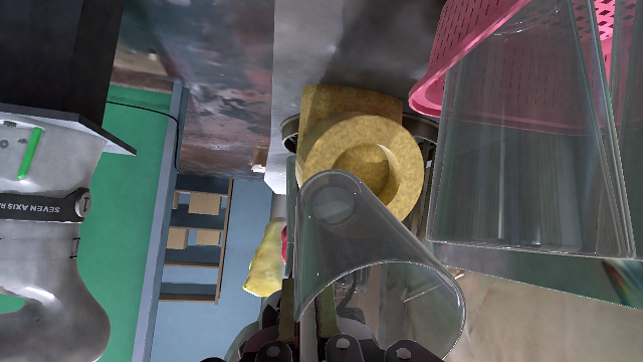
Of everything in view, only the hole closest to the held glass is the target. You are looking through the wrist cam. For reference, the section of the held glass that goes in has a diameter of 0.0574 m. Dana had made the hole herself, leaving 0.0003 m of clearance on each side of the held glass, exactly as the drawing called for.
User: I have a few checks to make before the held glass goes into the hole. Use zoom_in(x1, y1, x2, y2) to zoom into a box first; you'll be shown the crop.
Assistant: zoom_in(160, 50, 460, 350)
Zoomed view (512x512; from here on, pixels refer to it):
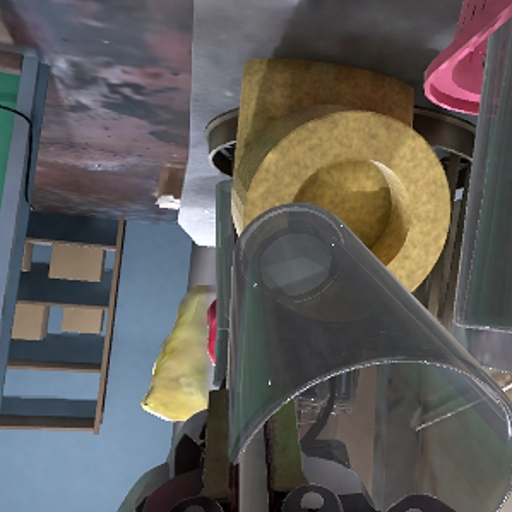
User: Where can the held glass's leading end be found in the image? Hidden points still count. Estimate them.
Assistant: (293, 258)
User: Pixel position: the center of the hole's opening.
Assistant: (350, 221)
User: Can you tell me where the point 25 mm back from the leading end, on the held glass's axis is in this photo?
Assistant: (303, 286)
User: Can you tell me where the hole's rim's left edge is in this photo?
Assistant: (287, 225)
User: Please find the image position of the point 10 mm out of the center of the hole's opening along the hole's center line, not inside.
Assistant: (357, 227)
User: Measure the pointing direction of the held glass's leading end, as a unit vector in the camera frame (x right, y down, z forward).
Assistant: [-0.14, -0.39, 0.91]
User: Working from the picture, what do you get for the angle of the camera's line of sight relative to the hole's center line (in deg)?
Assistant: 24
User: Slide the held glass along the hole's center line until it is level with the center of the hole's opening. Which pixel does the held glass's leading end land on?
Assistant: (290, 254)
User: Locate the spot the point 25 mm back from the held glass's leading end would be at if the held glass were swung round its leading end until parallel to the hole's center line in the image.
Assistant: (306, 278)
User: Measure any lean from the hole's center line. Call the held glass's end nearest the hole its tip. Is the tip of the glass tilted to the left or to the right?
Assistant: The tip is tilted to the right.
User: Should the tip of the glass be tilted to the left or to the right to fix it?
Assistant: The tip should be tilted to the left.
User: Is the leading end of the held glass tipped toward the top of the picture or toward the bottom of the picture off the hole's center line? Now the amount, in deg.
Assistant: 7 degrees up
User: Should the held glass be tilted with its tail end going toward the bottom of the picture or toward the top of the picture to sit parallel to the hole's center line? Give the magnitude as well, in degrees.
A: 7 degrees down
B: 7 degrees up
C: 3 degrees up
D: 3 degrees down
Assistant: B
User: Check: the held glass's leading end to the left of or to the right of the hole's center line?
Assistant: left
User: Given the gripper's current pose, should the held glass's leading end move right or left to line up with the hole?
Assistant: right
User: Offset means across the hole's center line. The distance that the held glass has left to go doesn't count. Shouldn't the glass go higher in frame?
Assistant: Yes
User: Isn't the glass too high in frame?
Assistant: No
